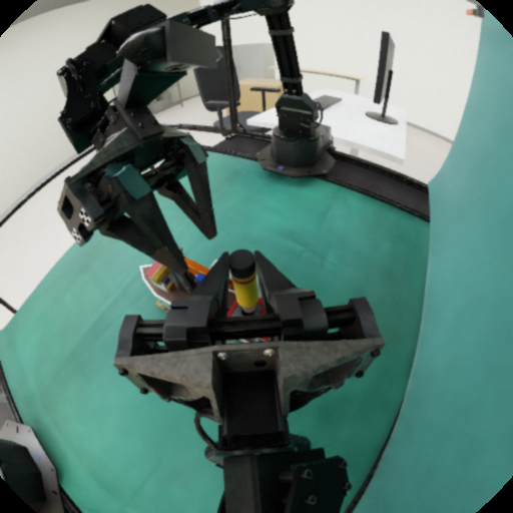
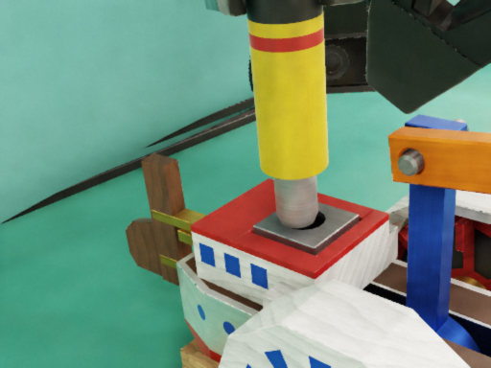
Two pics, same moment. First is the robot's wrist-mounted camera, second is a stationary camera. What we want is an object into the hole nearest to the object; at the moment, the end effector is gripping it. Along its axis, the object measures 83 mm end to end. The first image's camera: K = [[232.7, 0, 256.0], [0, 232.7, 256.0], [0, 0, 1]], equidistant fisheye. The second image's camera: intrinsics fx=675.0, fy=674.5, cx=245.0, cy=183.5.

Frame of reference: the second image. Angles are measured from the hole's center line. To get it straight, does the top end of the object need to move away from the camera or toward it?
Away
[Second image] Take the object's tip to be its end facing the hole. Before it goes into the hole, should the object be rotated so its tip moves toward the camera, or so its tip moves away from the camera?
It should be rotated so its tip moves toward the camera.
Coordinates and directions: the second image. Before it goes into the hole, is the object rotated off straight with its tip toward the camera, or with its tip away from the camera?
It's rotated with its tip away from the camera.
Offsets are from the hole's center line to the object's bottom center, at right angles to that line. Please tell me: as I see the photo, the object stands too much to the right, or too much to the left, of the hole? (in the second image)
Too much to the left
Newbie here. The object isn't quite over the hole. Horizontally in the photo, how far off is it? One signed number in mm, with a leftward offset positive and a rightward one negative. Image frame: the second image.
+2.1 mm
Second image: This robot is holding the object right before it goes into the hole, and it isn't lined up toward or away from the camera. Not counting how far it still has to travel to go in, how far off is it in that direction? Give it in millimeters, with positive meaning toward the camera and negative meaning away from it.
+2.2 mm
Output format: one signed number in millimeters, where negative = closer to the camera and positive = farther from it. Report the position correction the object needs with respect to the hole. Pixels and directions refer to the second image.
2.2
